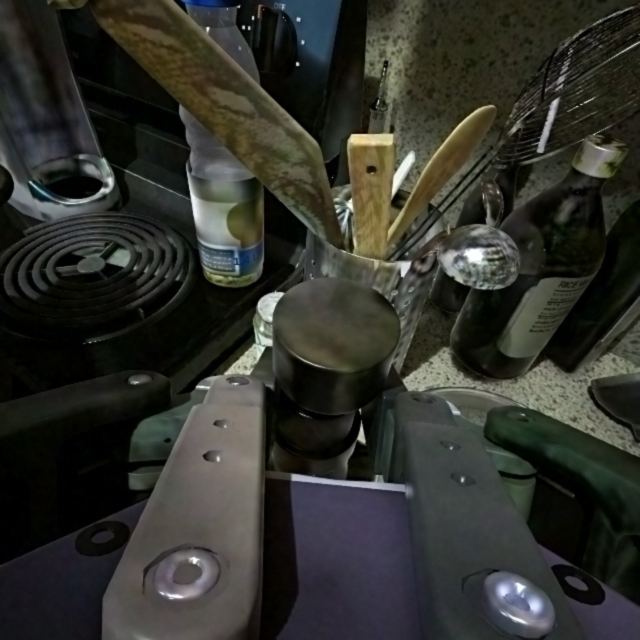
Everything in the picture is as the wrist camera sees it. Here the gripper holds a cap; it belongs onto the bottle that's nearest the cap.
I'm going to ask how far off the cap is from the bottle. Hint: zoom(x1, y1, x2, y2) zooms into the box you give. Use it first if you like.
zoom(230, 270, 450, 490)
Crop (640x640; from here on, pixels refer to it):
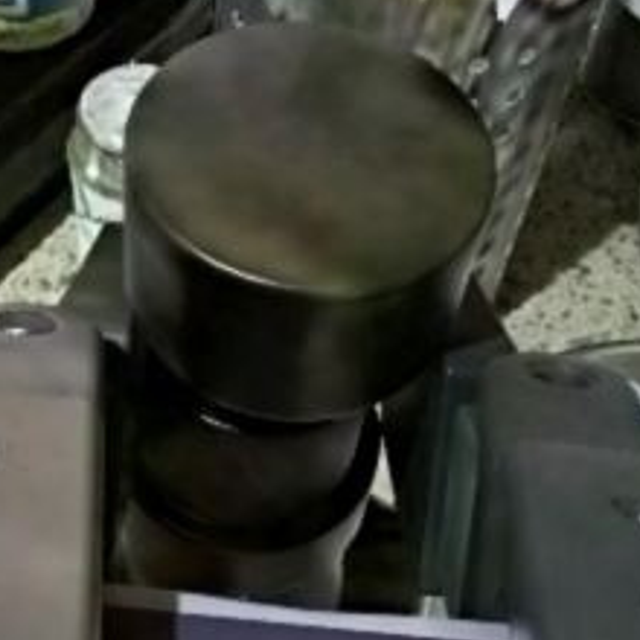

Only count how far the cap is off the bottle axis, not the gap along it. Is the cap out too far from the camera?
No

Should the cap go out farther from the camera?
Yes

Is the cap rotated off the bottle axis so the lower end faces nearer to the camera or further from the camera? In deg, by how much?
further, 1°

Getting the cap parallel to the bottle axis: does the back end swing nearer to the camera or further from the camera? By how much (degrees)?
further, 1°

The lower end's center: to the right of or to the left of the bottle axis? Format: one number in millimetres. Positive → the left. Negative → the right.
-2.2

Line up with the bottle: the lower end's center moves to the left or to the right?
left
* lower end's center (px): (289,282)
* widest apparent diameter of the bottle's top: 247 px
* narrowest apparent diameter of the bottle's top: 200 px
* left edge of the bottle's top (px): (137,308)
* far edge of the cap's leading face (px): (306,164)
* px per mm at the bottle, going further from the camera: 8.2
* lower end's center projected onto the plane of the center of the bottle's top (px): (278,352)
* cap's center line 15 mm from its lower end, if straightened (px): (307,171)
